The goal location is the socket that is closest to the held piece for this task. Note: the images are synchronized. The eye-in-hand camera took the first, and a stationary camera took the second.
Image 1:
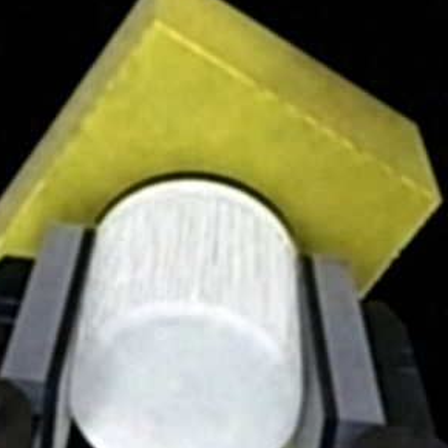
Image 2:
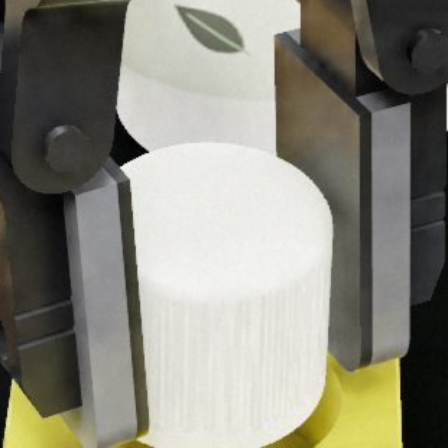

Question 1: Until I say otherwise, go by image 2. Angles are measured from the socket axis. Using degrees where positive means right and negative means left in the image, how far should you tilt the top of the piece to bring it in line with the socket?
-2°

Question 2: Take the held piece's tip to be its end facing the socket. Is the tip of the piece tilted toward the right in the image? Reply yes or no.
no

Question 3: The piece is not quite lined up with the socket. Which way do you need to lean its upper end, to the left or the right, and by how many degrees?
To the left, 2°

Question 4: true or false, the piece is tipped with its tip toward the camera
false

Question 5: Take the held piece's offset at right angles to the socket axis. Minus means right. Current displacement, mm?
1 mm

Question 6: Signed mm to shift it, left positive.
-1 mm

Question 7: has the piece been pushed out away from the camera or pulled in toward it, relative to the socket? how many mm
pushed out away from the camera, 2 mm

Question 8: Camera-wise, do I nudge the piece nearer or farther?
nearer
